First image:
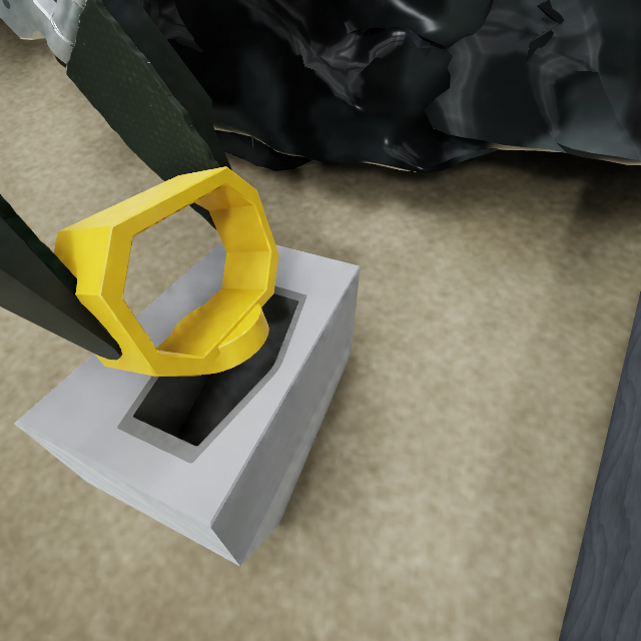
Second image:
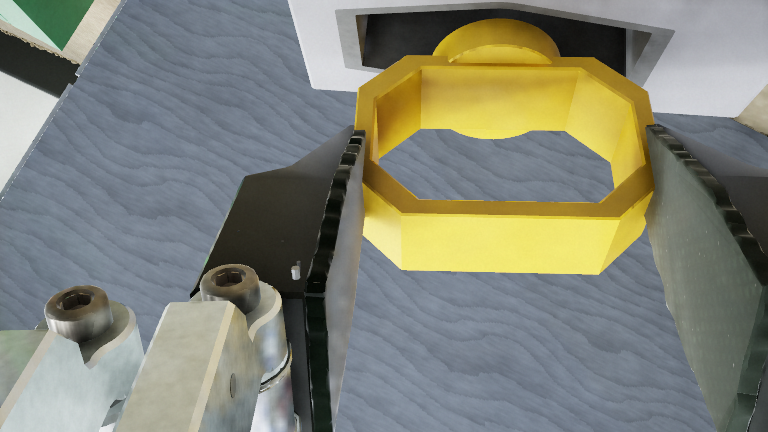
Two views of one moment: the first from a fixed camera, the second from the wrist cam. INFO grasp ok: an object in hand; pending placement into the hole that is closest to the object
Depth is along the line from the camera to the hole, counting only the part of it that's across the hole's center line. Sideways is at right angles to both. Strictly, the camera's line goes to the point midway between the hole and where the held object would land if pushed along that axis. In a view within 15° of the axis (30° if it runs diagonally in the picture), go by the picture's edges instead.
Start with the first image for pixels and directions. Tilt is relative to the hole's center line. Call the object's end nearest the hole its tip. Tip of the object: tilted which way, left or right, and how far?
9° to the right
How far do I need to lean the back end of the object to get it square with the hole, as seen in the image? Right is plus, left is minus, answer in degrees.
9°
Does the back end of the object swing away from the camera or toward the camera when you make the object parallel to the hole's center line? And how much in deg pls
15° toward
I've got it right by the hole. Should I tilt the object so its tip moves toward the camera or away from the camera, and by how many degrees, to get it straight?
Tip away from the camera, 15°
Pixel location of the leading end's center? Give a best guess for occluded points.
(225, 342)
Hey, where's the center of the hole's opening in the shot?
(228, 350)
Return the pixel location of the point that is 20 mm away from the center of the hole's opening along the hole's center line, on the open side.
(212, 294)
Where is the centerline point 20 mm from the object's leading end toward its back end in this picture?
(192, 276)
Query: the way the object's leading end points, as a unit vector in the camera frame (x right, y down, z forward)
[0.24, 0.80, 0.56]
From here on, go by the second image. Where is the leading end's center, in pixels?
(494, 68)
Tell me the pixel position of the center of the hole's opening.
(496, 50)
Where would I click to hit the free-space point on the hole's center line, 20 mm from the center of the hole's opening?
(491, 150)
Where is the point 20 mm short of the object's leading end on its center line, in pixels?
(499, 152)
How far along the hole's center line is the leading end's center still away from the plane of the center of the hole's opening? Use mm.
3.6 mm
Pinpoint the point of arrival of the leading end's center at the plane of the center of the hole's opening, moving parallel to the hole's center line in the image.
(495, 51)
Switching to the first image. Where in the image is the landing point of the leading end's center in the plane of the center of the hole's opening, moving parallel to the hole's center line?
(228, 351)
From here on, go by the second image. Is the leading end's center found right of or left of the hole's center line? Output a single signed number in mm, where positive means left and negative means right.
0.3
